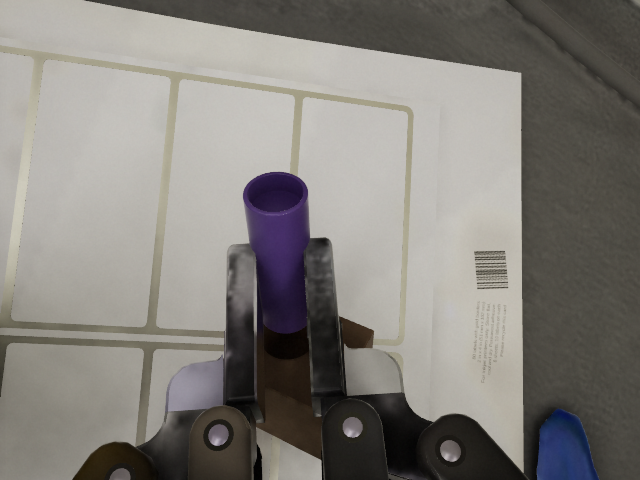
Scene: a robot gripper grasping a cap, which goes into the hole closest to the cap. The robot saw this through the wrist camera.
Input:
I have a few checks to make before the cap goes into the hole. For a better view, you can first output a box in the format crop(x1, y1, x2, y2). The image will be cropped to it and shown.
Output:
crop(150, 190, 380, 420)
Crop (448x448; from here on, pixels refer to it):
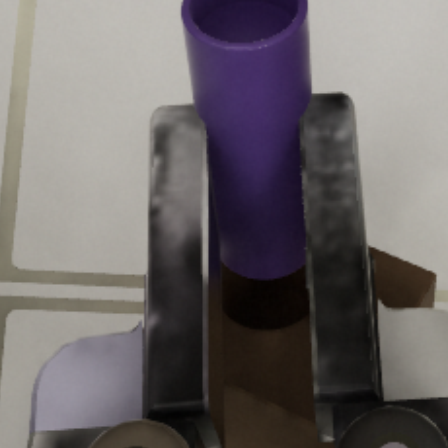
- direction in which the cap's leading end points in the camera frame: [0.01, 0.68, 0.73]
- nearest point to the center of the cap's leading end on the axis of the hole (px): (264, 240)
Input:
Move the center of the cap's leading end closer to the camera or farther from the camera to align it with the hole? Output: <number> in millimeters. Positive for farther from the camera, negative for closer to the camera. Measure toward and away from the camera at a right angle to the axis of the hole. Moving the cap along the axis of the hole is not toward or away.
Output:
-0.6
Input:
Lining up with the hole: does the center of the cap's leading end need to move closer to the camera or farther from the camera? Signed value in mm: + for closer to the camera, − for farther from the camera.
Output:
0.6
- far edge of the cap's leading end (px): (262, 195)
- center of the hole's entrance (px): (268, 283)
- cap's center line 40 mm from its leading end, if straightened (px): (246, 30)
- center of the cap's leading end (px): (266, 236)
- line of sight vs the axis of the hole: 34 deg
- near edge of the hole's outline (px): (273, 329)
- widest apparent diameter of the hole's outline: 109 px
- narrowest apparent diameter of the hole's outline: 91 px
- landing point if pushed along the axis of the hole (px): (270, 279)
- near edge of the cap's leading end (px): (270, 280)
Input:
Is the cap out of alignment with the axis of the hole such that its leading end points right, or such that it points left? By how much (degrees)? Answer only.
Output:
0 deg
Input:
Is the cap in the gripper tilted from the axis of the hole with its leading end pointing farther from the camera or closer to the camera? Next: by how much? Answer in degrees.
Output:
0 deg
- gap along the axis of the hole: 10.6 mm
